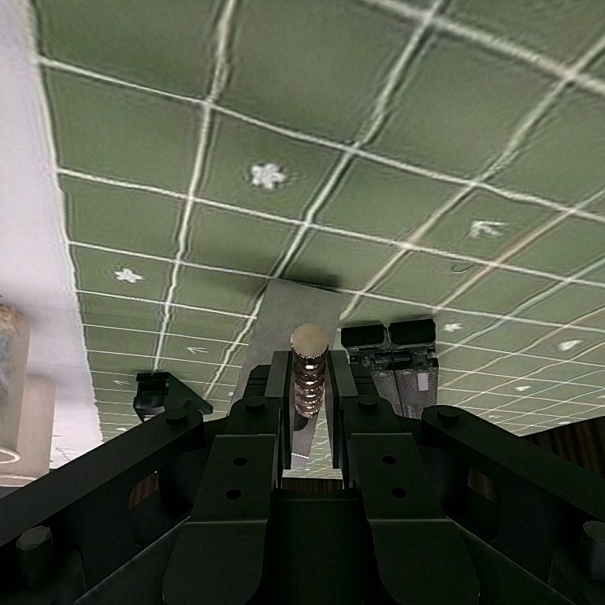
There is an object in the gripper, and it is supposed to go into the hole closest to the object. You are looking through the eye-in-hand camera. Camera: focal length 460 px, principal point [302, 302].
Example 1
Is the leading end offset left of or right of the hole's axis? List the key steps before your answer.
Leading end at [308, 409], hole at [294, 417]
Gap along the axis ≈ 1.0 mm
Pushed straight in, it lands at [308, 410]
Its miss has a component of 13.7 px right
Scale that way ≈ 2.21 px/mm
Offset = 13.7 / 2.21 = 6.2 mm
Final answer: Right
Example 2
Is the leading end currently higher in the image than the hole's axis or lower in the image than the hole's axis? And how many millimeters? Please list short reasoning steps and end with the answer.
Leading end at [308, 409], hole at [294, 417]
Gap along the axis ≈ 1.0 mm
Pushed straight in, it lands at [308, 410]
Its miss has a component of 7.2 px up in the image
Scale that way ≈ 2.21 px/mm
Offset = 7.2 / 2.21 = 3.3 mm
Final answer: Higher, 3.3 mm
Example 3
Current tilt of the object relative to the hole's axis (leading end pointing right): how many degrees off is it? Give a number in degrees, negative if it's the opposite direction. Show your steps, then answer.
Leading end at [308, 409]
50 mm back along its center line: [309, 372]
If it were straight, that would be at [317, 374]
The difference has a component of 8.5 px left
At about 2.8 px/mm, that's 8.5 / 2.8 = 3.0 mm
Its rear end leans asin(3.0 / 50) = 3° that way, so its leading end points right
Final answer: 3
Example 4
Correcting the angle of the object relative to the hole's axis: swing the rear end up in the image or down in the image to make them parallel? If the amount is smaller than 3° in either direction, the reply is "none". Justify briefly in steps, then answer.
Leading end at [308, 409]
50 mm back along its center line: [309, 372]
If it were straight, that would be at [317, 374]
The difference has a component of 1.9 px up in the image
At about 2.69 px/mm, that's 1.9 / 2.69 = 0.7 mm
Its rear end leans asin(0.7 / 50) = 1° that way, so its leading end points down in the image
Final answer: none
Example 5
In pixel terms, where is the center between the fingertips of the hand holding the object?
[309, 385]
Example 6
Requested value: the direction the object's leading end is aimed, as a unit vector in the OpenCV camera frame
[0.01, 0.47, 0.88]
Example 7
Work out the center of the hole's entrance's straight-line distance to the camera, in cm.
21.4 cm
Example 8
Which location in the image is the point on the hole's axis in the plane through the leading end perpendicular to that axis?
[295, 416]
